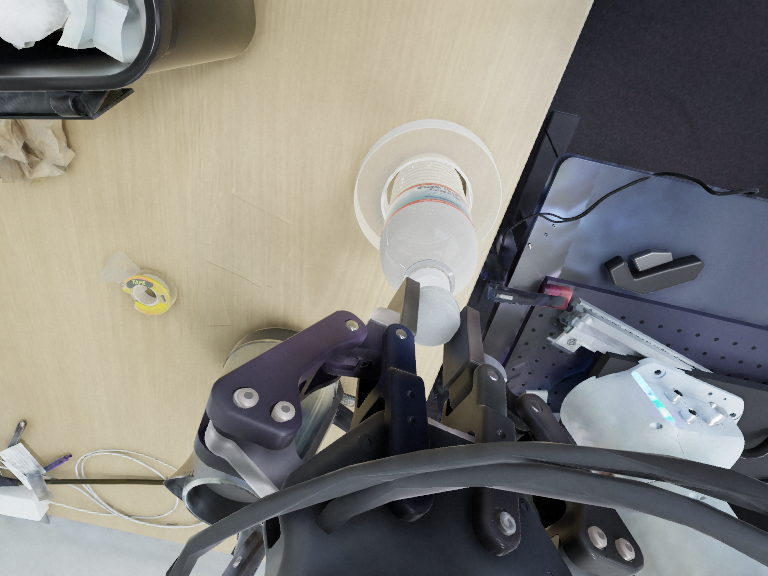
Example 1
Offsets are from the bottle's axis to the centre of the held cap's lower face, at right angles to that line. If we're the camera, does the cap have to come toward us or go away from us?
away from us
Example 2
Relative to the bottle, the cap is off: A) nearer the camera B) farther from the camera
A
